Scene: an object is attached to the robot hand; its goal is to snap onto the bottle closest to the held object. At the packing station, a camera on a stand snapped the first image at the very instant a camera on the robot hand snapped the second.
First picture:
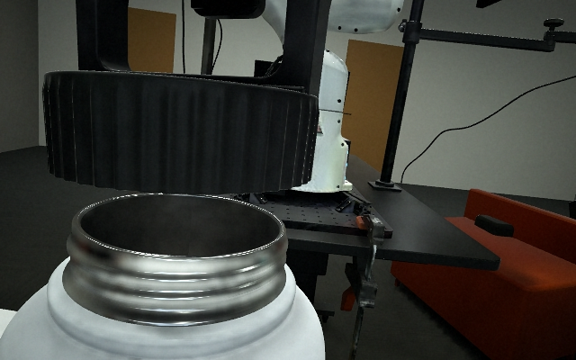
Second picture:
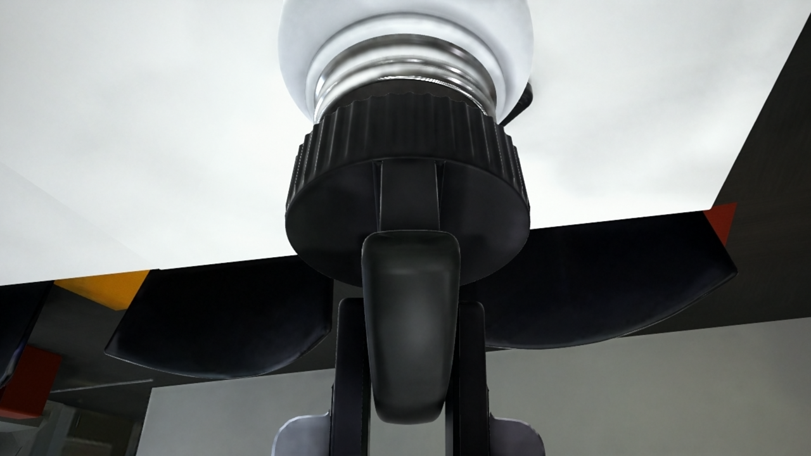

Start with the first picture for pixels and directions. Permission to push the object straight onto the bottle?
No. Tilt the object's back end 2.8° to the right and 2.3° nearer to the camera, pivoting on its leading end. Move the object 1.0 mm nearer to the camera. Then slide it straight on.
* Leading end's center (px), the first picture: [191, 169]
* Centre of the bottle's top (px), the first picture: [187, 216]
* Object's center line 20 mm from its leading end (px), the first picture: [193, 97]
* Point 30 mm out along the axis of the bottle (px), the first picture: [195, 111]
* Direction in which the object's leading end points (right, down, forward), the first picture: [-0.07, 0.98, 0.16]
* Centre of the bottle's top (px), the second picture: [404, 144]
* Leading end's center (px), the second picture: [407, 177]
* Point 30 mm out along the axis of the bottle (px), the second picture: [403, 224]
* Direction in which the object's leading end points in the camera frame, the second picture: [0.00, -0.83, 0.56]
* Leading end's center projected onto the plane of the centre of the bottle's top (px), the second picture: [407, 143]
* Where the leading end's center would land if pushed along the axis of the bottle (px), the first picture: [187, 215]
